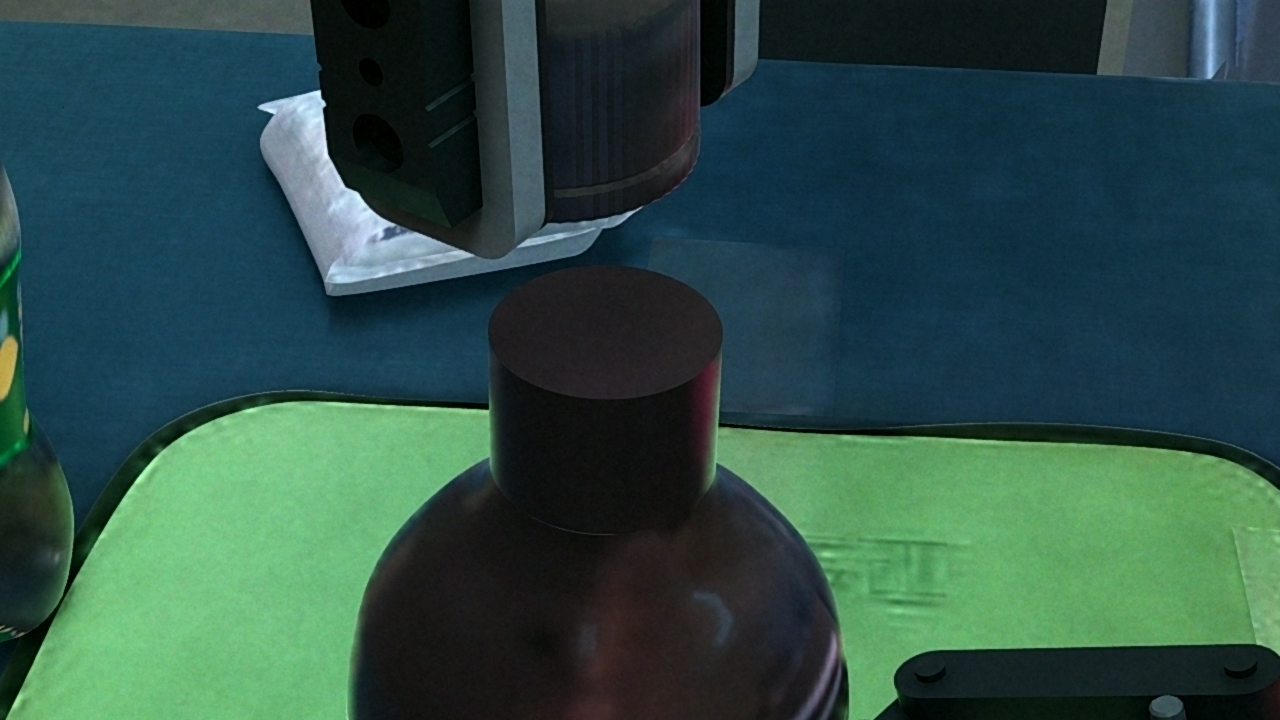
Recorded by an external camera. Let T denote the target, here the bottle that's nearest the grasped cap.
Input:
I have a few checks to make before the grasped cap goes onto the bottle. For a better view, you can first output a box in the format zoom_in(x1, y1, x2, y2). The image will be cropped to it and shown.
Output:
zoom_in(240, 0, 940, 700)
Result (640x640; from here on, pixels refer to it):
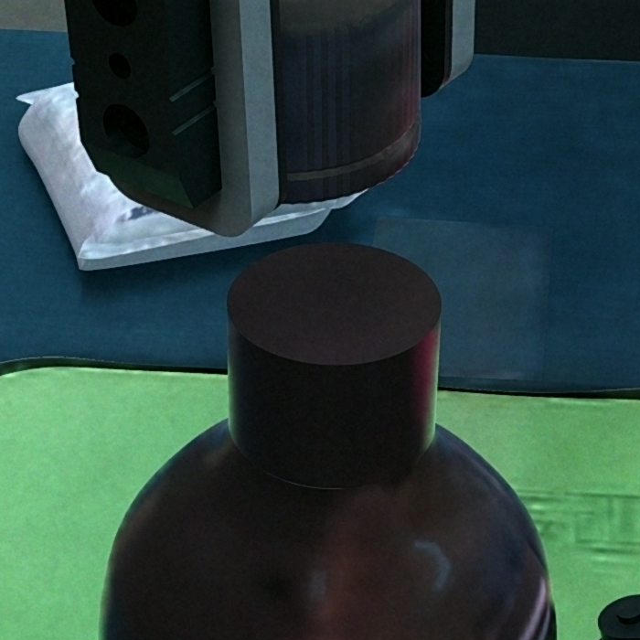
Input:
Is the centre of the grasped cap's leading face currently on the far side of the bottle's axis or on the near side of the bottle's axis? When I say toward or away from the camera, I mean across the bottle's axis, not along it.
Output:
near side
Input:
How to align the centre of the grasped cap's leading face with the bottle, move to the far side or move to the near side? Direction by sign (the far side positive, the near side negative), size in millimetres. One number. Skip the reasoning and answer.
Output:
+1.5
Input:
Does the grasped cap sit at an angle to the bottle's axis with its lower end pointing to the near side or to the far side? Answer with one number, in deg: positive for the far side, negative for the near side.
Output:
+1
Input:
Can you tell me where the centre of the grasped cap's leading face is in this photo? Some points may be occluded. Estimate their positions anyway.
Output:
x=285, y=136
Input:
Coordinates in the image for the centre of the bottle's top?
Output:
x=334, y=300
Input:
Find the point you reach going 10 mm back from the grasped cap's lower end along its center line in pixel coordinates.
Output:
x=283, y=63
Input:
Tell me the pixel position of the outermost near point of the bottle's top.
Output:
x=335, y=364
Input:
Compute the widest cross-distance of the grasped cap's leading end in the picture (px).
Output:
270
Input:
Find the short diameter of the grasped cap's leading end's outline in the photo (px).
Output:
138
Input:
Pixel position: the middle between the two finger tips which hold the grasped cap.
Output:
x=293, y=85
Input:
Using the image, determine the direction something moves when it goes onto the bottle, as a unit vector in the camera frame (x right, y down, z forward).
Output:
[-0.01, 0.82, 0.58]
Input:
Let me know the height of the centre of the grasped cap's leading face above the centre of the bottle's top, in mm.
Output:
25.4
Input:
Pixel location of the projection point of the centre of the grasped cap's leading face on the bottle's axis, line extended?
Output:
x=334, y=129
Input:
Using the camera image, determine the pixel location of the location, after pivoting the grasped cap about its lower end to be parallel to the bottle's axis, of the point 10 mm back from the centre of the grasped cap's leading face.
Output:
x=284, y=63
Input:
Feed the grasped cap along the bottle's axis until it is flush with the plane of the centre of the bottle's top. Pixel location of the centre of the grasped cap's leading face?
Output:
x=287, y=307
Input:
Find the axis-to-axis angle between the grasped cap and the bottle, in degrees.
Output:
1
